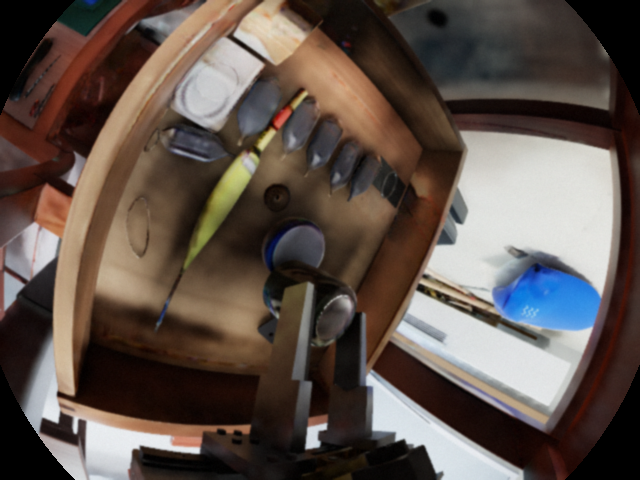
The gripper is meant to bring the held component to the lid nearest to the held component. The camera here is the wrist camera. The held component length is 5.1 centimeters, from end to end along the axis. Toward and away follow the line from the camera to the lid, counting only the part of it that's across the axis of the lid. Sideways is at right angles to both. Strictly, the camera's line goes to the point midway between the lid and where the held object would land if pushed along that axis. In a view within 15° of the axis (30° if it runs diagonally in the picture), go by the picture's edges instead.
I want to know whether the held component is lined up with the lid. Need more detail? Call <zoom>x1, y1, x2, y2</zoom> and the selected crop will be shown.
<zoom>190, 190, 410, 410</zoom>
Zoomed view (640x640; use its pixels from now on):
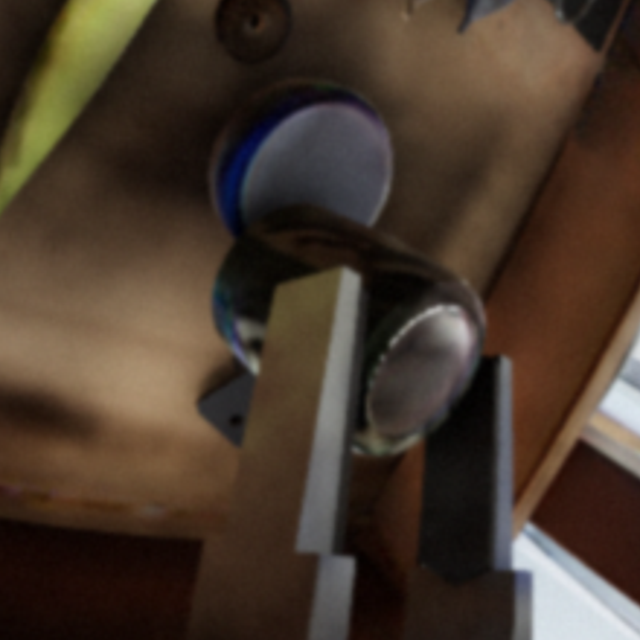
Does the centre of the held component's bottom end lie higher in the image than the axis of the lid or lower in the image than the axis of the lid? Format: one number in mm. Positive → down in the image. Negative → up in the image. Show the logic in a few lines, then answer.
Leading end at (279, 279), lid at (318, 182)
Gap along the axis ≈ 4.4 mm
Pushed straight on, it lands at (271, 271)
Its miss has a component of 99.1 px down in the image
Scale that way ≈ 4.25 px/mm
Offset = 99.1 / 4.25 = 23.3 mm
Answer: 23.3
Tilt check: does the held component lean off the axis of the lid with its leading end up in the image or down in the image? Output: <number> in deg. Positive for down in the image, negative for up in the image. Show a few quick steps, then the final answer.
Leading end at (279, 279)
50 mm back along its center line: (424, 362)
If it were straight, that would be at (410, 392)
The difference has a component of 33.1 px up in the image
At about 5.61 px/mm, that's 33.1 / 5.61 = 5.9 mm
Its rear end leans asin(5.9 / 50) = 7° that way, so its leading end points down in the image
Answer: 7
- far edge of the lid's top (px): (373, 228)
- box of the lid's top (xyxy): [231, 90, 394, 270]
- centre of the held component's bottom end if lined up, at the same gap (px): (327, 188)
